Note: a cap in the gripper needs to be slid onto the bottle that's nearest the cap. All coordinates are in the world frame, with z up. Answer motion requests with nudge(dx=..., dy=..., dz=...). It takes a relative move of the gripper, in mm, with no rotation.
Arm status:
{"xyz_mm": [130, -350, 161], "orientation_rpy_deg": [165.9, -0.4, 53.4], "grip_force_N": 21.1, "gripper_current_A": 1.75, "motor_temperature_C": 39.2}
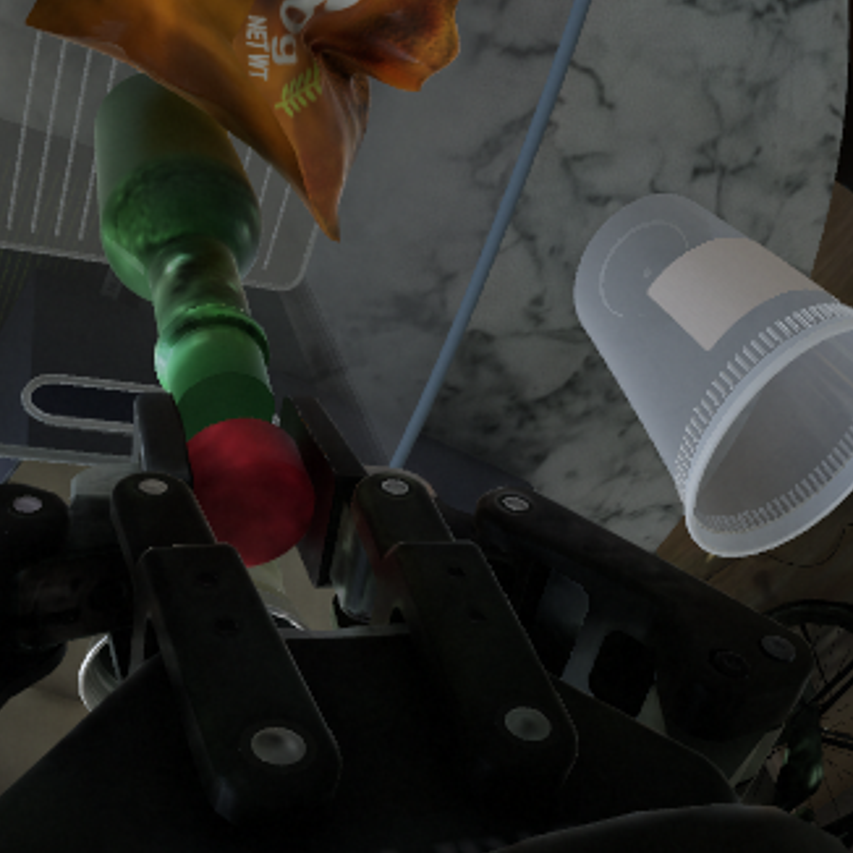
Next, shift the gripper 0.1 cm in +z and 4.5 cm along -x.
nudge(dx=-45, dy=0, dz=1)
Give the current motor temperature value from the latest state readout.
39.2 C
